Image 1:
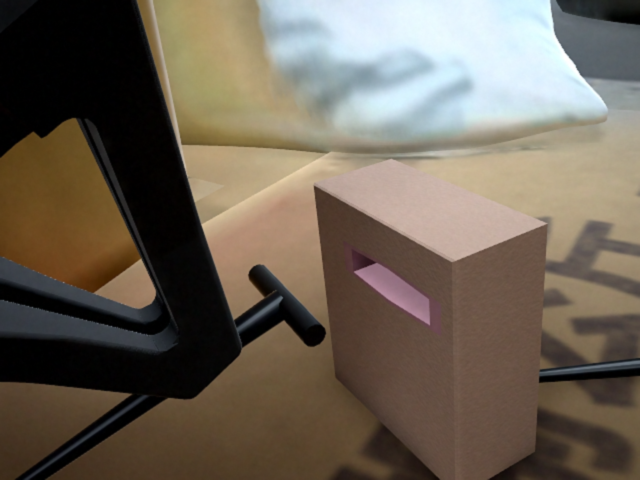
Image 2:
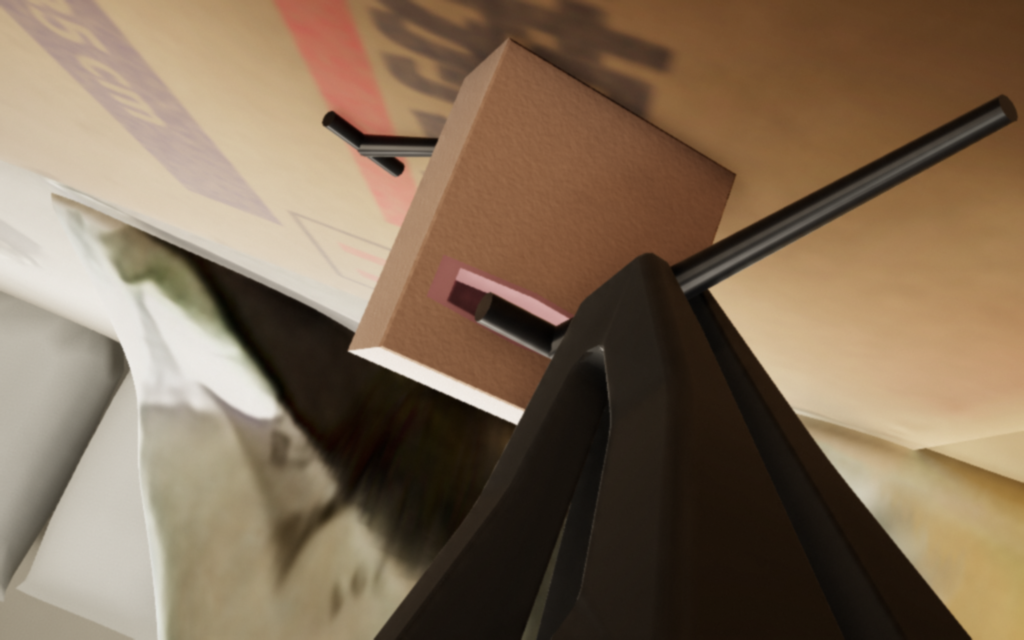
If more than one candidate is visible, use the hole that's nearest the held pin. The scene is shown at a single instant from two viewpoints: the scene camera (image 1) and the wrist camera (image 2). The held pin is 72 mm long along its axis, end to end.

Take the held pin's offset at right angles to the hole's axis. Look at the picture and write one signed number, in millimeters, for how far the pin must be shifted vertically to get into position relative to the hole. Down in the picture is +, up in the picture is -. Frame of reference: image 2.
-5.8 mm
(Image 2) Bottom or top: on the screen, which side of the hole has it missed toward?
bottom
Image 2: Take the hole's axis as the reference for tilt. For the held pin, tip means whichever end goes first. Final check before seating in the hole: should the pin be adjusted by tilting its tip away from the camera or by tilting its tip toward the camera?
It should be adjusted by tilting its tip 13° away from the camera.
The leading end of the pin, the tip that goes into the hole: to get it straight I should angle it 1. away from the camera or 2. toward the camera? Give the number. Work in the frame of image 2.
1
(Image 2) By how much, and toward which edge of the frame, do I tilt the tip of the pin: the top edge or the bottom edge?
15° toward the top edge
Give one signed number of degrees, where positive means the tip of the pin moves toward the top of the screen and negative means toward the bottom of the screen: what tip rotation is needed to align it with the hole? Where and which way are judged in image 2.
15
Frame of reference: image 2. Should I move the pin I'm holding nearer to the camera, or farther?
I should move it farther.
